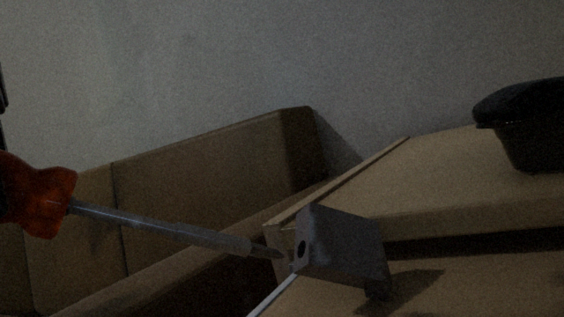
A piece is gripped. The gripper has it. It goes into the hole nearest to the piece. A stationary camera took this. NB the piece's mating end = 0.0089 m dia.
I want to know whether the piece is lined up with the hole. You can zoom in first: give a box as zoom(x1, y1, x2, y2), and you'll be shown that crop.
zoom(200, 190, 320, 310)
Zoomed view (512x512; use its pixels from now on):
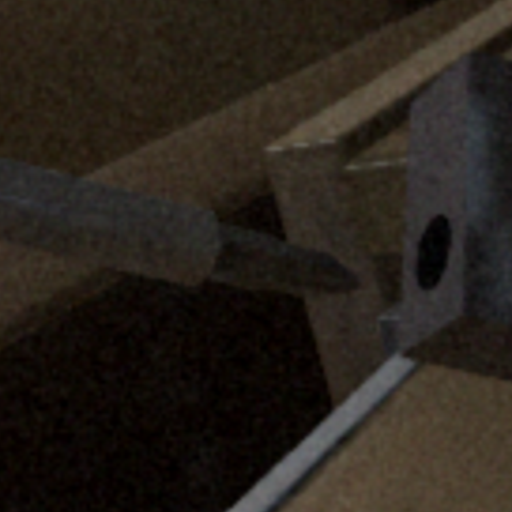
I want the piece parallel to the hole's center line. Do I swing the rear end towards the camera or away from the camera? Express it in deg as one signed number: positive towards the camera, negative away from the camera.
-9
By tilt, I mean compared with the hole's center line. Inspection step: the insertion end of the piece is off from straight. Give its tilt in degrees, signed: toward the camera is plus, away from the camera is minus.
-9°
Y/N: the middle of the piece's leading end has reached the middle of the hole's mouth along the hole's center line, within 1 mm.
no
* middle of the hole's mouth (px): [433, 252]
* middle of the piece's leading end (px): [355, 285]
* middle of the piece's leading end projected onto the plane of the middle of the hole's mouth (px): [436, 304]
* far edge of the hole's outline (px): [417, 249]
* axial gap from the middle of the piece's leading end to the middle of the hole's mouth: 1.1 cm
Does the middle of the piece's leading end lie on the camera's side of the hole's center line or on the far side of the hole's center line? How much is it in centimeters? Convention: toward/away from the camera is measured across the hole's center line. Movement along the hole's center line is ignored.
camera's side, 0.4 cm
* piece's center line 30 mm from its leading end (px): [140, 233]
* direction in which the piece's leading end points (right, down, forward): [0.83, 0.32, 0.45]
